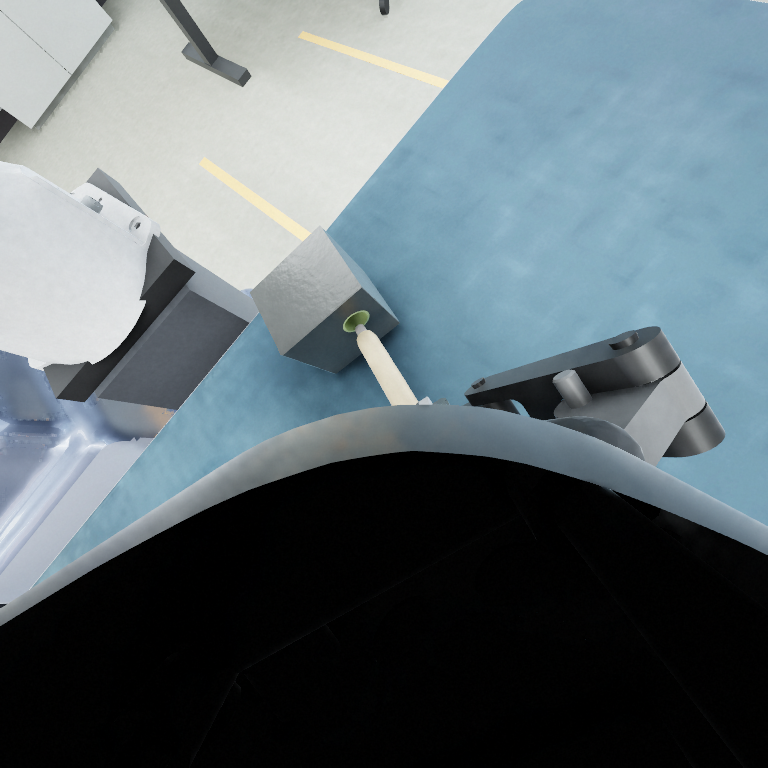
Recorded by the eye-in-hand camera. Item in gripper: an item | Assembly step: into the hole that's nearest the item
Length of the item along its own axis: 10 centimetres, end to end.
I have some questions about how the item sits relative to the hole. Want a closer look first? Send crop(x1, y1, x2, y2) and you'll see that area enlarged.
crop(300, 280, 410, 390)
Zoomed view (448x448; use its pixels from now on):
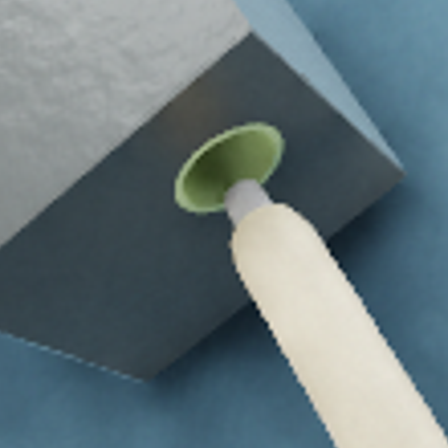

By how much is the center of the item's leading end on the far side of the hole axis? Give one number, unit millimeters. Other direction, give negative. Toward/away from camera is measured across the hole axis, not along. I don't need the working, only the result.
2

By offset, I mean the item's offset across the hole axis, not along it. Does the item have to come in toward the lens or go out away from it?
in

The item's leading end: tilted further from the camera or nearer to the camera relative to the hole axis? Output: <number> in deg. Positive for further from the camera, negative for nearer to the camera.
5

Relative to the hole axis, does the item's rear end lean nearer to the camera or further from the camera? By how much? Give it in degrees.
5° nearer

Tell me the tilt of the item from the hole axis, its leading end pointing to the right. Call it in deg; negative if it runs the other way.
1

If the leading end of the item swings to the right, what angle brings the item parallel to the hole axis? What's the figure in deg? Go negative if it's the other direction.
-1

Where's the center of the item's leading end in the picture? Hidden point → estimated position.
[239, 190]

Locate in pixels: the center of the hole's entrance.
[229, 169]

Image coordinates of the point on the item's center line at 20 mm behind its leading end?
[299, 291]

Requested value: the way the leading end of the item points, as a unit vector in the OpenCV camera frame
[-0.46, -0.78, 0.43]

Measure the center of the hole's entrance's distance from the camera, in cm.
19.8 cm

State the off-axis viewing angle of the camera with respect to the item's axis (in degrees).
54

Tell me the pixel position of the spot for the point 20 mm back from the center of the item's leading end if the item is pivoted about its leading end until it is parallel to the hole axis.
[305, 295]

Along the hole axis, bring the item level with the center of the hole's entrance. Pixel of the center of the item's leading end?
[230, 177]
